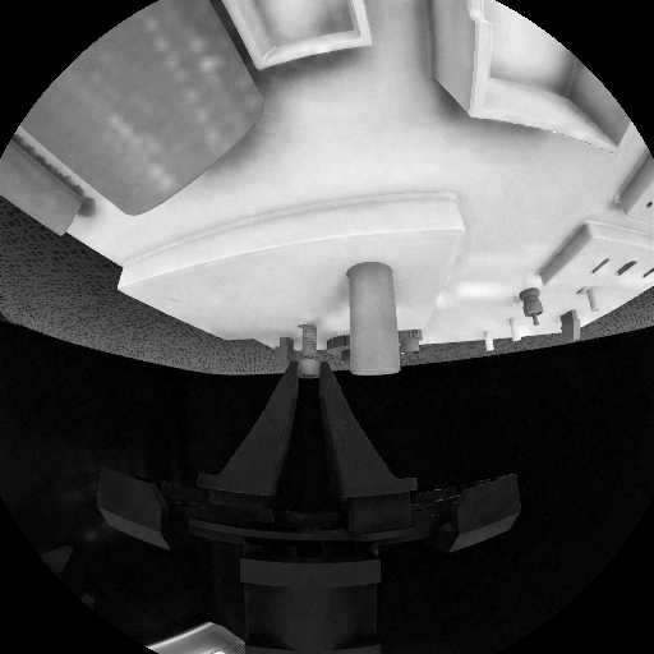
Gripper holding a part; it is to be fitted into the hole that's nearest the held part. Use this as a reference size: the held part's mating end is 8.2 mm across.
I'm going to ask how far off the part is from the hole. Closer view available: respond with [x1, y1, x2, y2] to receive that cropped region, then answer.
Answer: [260, 270, 390, 400]
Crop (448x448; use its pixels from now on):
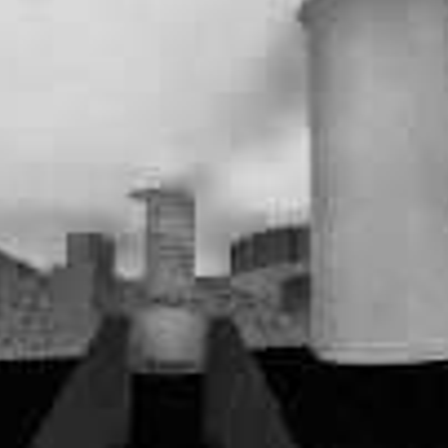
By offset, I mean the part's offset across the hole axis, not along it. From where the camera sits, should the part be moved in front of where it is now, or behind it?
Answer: behind
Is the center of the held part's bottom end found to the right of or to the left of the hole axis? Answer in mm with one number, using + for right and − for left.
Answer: 3
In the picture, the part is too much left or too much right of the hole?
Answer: Too much right
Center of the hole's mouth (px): (155, 196)
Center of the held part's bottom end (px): (170, 200)
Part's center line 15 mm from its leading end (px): (169, 286)
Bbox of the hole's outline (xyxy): [129, 189, 180, 203]
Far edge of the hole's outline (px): (155, 203)
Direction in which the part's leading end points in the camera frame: [-0.01, -0.92, 0.40]
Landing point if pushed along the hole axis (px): (171, 181)
